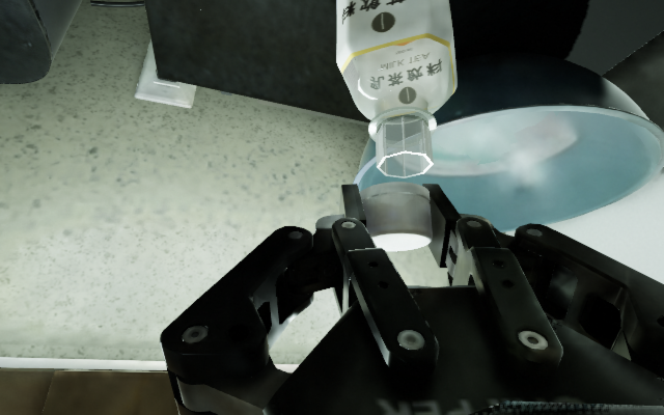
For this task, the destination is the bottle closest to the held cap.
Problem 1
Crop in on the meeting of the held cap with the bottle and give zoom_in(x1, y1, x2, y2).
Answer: zoom_in(280, 60, 460, 240)
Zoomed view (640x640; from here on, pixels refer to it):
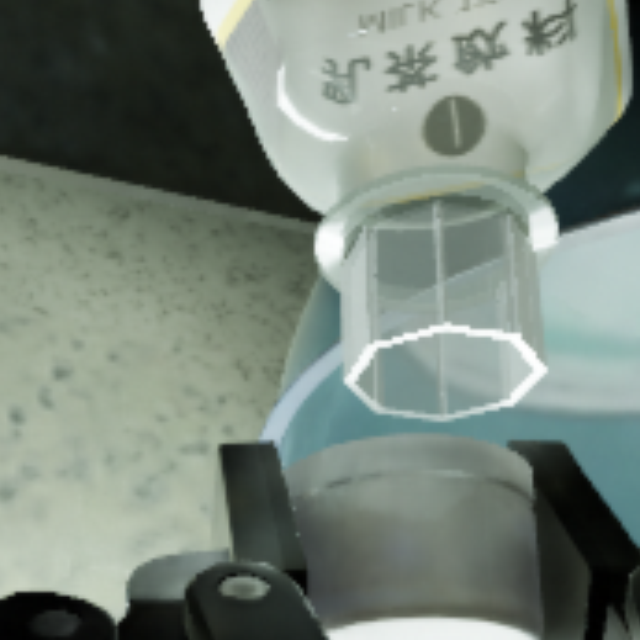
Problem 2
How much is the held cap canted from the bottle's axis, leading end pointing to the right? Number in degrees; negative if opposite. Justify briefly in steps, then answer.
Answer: Leading end at (400, 481)
10 mm back along its center line: (405, 558)
If it were straight, that would be at (403, 556)
The difference has a component of 1.6 px to the right
At about 8.34 px/mm, that's 1.6 / 8.34 = 0.2 mm
Its tail end leans asin(0.2 / 10) = 1° that way, so its leading end points to the left
=> -1
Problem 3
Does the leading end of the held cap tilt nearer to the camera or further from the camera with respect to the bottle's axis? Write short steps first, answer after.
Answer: Leading end at (400, 481)
10 mm back along its center line: (405, 558)
If it were straight, that would be at (403, 556)
The difference has a component of 2.2 px further from the camera
At about 3.02 px/mm, that's 2.2 / 3.02 = 0.7 mm
Its tail end leans asin(0.7 / 10) = 4° that way, so its leading end points nearer to the camera
=> nearer
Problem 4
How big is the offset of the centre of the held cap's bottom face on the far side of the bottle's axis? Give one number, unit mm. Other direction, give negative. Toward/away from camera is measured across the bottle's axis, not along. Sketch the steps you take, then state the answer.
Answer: Leading end at (400, 481), bottle at (443, 376)
Gap along the axis ≈ 18.5 mm
Pushed straight on, it lands at (395, 352)
Its miss has a component of 27.9 px nearer to the camera
Scale that way ≈ 3.78 px/mm
Offset = 27.9 / 3.78 = 7.4 mm
=> -7.4
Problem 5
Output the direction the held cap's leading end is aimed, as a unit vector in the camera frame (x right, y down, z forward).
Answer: [-0.01, -0.95, 0.32]
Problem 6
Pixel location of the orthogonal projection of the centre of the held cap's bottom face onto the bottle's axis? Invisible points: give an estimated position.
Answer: (451, 503)
